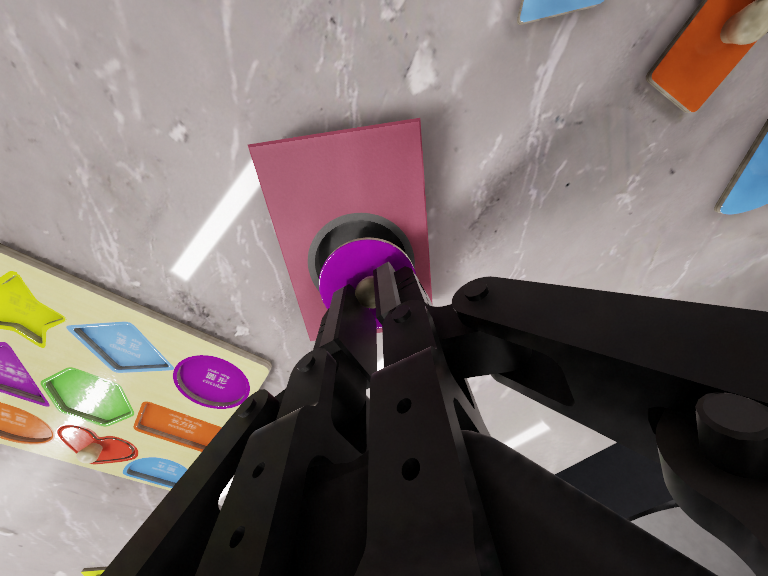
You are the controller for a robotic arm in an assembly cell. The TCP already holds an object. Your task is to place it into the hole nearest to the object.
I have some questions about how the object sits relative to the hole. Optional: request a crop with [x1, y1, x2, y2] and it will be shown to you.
[320, 130, 500, 310]
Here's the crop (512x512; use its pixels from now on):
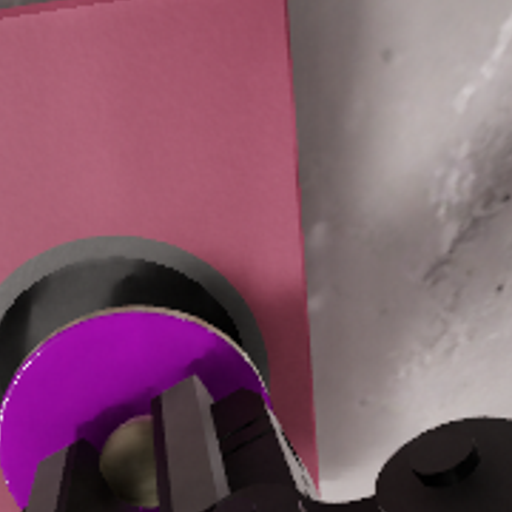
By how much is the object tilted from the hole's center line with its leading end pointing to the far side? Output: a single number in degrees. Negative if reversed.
3
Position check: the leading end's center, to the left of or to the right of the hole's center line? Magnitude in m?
0.0039 m right
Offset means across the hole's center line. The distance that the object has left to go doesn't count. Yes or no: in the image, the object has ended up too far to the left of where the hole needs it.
No
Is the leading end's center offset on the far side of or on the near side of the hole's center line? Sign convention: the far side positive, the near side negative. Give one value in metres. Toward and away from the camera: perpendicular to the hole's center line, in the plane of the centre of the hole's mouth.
0.0037
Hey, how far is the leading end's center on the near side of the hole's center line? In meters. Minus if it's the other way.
-0.0037
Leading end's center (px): (138, 439)
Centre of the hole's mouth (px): (118, 388)
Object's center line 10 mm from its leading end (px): (136, 468)
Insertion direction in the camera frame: [-0.02, -0.46, 0.89]
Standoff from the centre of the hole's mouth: 0.0104 m
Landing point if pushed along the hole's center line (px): (140, 411)
